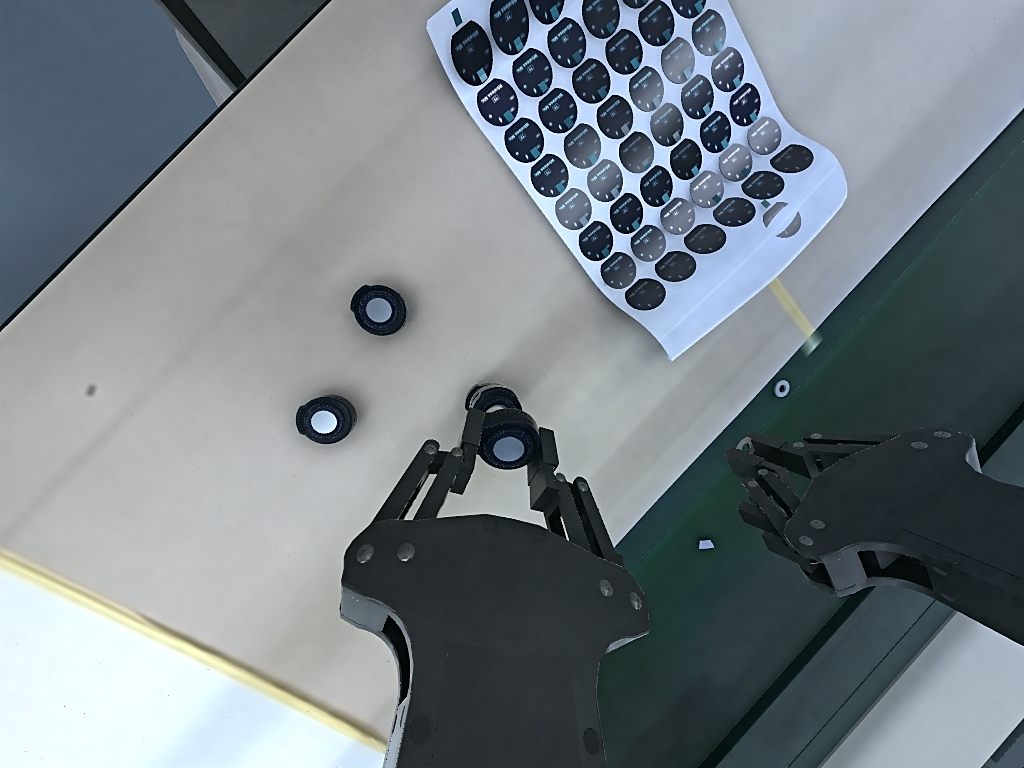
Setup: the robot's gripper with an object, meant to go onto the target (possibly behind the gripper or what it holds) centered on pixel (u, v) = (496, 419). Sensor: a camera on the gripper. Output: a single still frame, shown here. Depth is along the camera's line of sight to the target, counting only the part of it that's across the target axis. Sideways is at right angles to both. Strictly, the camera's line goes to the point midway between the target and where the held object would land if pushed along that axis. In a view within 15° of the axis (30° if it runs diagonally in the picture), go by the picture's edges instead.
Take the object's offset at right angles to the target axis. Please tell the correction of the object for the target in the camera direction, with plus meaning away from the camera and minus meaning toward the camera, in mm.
-2.1 mm

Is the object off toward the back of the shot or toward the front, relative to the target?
Toward the back

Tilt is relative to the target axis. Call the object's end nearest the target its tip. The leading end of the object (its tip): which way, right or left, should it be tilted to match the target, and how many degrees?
Left, 16°

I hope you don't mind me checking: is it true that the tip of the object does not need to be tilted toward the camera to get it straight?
Yes

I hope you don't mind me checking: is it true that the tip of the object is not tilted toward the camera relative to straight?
No

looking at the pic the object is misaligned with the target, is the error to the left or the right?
to the right
